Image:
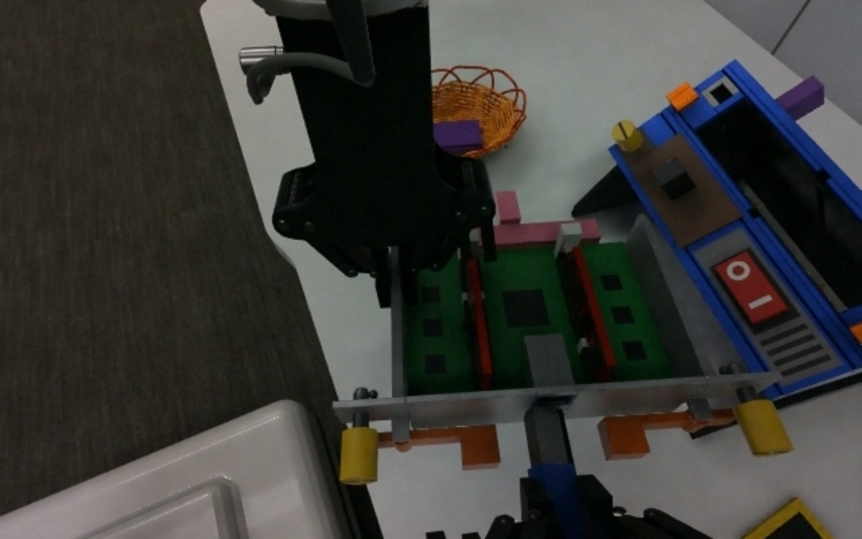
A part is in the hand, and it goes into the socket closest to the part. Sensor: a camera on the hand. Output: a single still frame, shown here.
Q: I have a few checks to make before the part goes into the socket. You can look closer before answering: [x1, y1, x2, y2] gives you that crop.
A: [460, 370, 600, 510]
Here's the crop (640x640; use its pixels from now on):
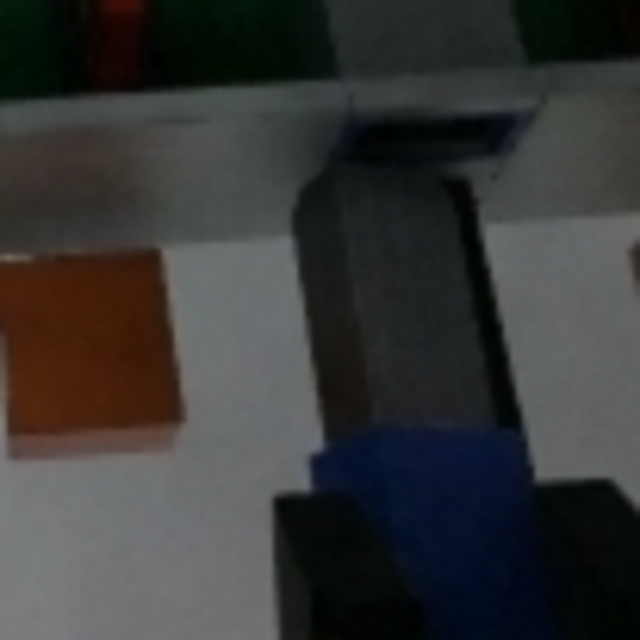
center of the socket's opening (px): (429, 140)
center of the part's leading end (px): (365, 177)
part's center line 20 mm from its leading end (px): (405, 406)
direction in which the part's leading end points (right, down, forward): [-0.04, -0.82, 0.58]
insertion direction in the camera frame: [-0.05, -0.82, 0.57]
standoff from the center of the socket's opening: 3 mm
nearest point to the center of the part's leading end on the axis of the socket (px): (435, 168)
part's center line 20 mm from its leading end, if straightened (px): (407, 406)
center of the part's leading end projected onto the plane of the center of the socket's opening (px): (360, 149)

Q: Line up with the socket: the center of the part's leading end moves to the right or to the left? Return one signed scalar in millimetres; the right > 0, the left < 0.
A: 6

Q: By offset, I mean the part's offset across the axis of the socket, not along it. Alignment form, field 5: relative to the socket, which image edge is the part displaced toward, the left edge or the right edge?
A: Left edge

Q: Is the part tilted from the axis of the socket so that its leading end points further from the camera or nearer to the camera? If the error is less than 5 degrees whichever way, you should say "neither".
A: neither

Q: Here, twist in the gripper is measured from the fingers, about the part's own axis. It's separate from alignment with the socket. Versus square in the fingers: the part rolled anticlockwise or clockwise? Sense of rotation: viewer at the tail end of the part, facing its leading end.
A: clockwise

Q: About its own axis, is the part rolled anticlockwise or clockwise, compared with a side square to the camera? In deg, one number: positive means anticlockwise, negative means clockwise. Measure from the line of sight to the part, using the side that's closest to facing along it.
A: -33.0

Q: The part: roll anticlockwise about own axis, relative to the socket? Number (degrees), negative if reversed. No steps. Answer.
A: -21.0
